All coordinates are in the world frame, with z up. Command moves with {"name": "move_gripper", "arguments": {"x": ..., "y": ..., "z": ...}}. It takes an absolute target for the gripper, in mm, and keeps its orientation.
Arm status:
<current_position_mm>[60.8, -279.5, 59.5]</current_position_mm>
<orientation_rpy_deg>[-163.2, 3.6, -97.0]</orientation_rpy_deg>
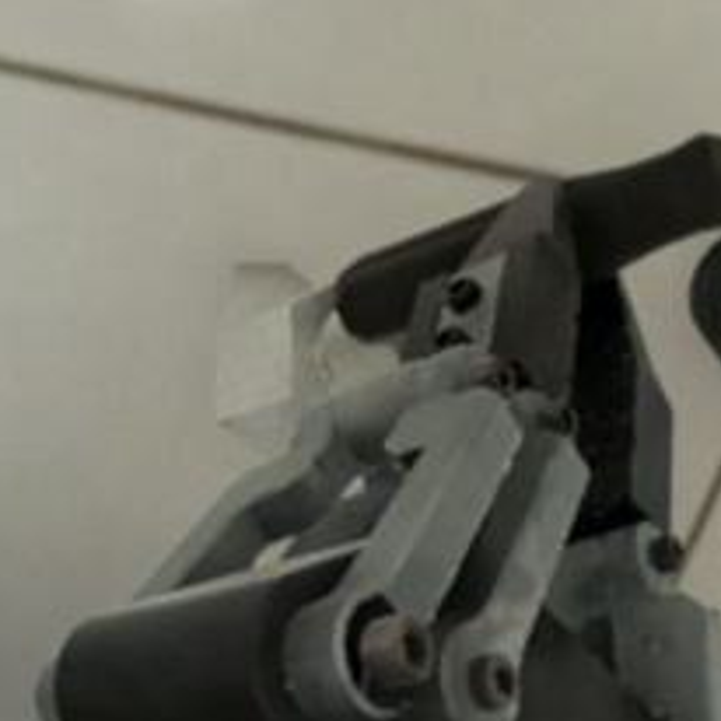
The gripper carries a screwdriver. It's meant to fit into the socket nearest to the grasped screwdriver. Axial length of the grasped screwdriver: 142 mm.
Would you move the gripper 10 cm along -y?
{"name": "move_gripper", "arguments": {"x": 60.8, "y": -379.5, "z": 59.5}}
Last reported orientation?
[-163.2, 3.6, -97.0]
